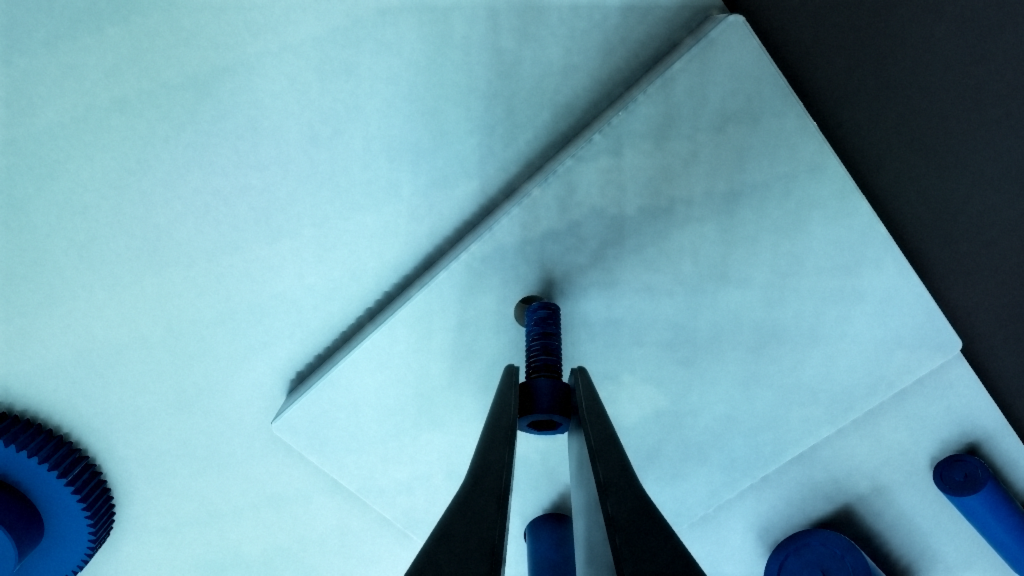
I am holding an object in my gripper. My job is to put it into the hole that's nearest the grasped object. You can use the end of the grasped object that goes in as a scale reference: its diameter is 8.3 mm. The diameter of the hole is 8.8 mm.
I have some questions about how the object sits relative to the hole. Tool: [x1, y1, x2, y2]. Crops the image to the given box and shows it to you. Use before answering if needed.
[450, 240, 670, 460]
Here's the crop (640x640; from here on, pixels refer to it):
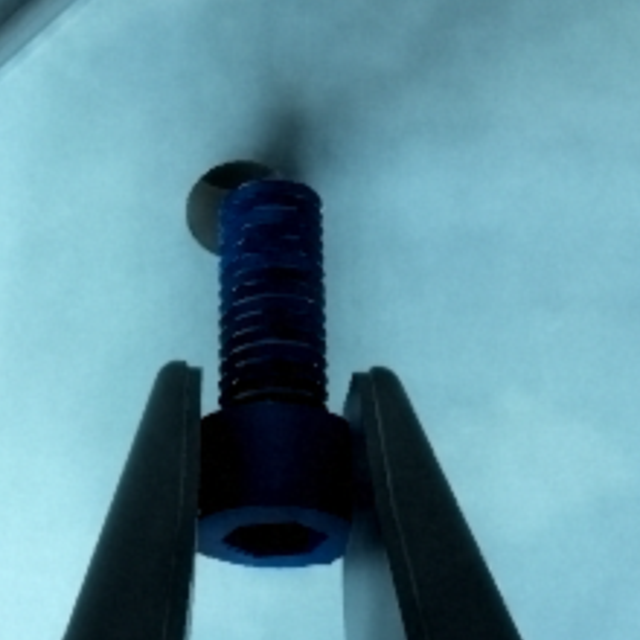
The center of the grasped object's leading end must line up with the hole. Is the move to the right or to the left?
Left
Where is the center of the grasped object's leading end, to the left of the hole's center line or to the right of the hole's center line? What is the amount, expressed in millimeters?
Right, 2.6 mm
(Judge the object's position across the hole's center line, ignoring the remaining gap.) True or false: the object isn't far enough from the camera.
True
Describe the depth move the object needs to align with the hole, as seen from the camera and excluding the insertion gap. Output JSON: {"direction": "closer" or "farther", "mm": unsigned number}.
{"direction": "farther", "mm": 2.5}
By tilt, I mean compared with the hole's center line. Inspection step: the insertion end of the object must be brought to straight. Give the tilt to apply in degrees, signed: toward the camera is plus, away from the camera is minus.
-33°
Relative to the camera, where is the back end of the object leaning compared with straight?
Away from the camera
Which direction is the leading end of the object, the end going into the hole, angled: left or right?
right
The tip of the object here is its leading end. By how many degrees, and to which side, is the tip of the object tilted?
7° to the right
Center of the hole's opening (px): (240, 211)
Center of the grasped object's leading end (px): (270, 202)
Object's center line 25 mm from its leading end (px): (271, 495)
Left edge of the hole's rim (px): (187, 218)
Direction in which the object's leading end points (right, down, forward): [0.03, -0.83, 0.55]
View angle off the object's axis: 58°
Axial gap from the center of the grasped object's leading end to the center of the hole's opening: 4.2 mm
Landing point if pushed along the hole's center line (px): (267, 180)
